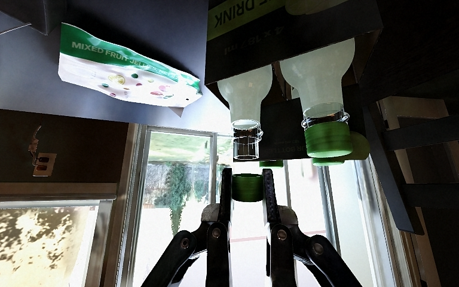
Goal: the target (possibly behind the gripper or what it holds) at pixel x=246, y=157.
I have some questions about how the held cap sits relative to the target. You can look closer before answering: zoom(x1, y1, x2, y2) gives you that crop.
zoom(200, 130, 300, 230)
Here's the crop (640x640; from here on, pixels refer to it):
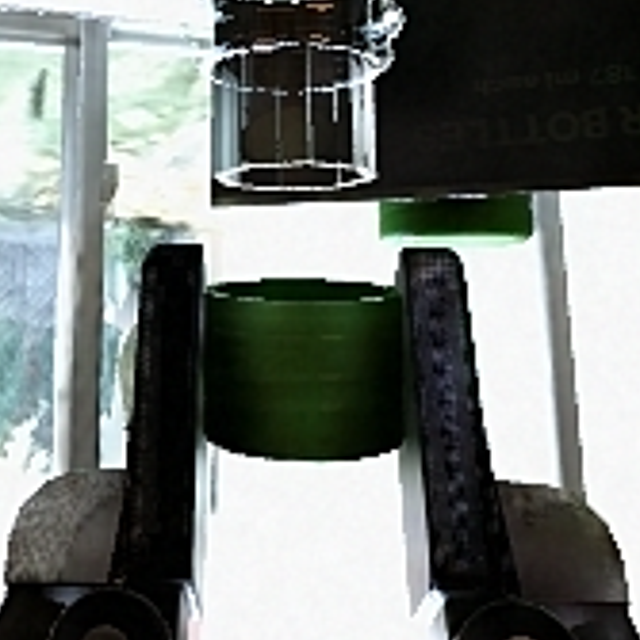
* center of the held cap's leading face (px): [302, 289]
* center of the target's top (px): [294, 177]
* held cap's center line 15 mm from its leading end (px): [303, 414]
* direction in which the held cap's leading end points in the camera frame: [0.00, -1.00, 0.06]
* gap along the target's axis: 13.6 mm
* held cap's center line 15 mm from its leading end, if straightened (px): [306, 418]
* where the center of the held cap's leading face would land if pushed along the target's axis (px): [299, 177]
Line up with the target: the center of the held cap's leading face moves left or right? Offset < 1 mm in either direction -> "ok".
ok
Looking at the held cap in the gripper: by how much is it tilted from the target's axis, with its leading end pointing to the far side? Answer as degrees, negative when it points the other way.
-11
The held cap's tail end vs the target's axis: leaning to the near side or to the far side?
far side
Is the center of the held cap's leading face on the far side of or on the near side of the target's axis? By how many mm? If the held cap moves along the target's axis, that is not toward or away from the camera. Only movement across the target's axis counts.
Can't tell exactly from this view: probably between 4.0 mm to the near side and 8.0 mm to the far side. I'd look again from closer, or from another side.
